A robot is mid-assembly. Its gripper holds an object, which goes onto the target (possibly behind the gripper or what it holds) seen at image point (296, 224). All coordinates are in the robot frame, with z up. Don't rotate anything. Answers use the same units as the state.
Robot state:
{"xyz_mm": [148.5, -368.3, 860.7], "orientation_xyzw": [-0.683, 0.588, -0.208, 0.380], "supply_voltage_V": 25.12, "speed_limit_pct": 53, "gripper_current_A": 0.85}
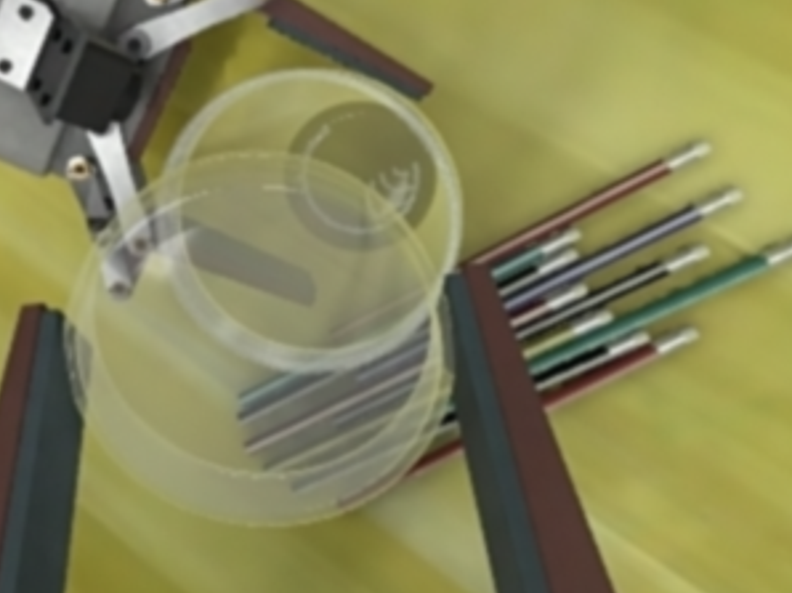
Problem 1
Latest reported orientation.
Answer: [-0.683, 0.588, -0.208, 0.380]
